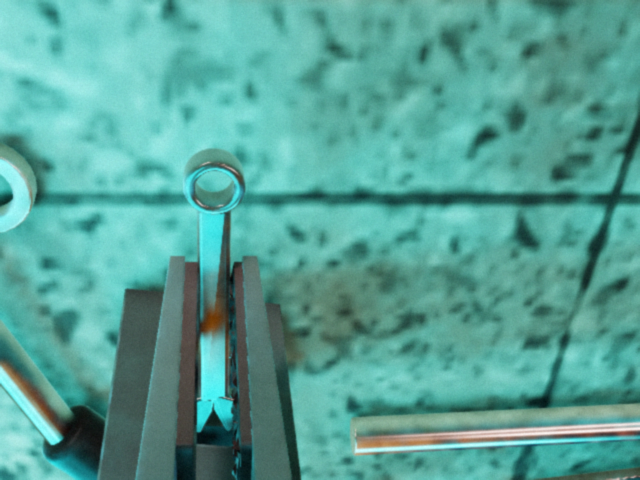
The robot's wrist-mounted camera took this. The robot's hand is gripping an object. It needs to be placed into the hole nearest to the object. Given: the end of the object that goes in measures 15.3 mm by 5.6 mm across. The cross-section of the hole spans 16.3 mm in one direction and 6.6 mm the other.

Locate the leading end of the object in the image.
(213, 426)
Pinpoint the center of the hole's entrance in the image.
(224, 436)
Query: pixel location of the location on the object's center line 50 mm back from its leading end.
(213, 272)
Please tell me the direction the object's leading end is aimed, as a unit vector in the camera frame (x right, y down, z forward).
[-0.08, 0.84, 0.54]
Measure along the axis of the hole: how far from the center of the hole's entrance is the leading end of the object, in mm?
2 mm
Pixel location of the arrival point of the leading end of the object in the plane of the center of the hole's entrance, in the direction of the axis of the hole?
(212, 430)
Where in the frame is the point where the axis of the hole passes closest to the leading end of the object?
(225, 431)
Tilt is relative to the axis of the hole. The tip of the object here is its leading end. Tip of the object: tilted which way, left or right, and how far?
9° to the right
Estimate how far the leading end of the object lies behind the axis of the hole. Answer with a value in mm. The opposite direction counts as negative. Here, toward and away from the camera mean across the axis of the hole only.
1
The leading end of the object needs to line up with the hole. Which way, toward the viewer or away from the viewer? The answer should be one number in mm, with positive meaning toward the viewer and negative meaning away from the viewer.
1
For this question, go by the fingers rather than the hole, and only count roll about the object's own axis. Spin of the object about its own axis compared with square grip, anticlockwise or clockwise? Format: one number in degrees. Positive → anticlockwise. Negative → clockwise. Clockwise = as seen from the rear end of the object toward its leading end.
1
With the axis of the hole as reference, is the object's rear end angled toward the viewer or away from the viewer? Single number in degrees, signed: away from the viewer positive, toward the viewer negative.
0
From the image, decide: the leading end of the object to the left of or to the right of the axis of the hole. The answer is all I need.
Left
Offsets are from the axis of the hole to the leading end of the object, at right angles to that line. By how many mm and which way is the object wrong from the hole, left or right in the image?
3 mm left
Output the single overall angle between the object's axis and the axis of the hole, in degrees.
9 degrees
